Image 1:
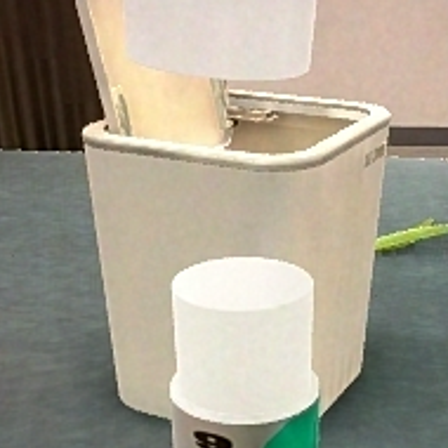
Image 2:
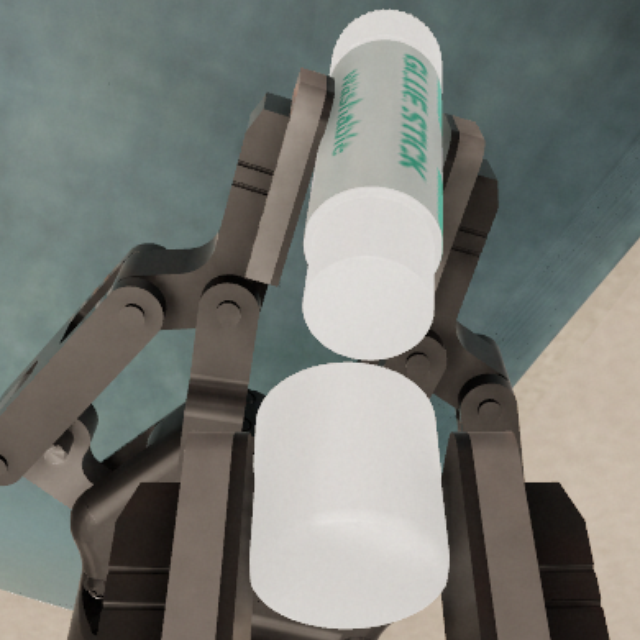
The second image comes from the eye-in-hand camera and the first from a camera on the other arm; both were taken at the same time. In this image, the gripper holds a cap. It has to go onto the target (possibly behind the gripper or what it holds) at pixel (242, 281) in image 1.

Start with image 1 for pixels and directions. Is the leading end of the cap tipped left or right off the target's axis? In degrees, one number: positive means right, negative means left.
-5
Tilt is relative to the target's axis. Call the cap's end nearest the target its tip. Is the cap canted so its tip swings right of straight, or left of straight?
Left
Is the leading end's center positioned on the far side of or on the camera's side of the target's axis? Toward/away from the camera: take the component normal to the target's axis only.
far side
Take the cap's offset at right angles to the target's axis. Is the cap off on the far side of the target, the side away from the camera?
Yes
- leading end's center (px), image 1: (217, 61)
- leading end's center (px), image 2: (345, 426)
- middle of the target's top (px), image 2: (367, 311)
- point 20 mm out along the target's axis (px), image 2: (361, 402)
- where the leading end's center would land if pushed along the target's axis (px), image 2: (357, 291)
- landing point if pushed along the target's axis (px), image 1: (223, 273)
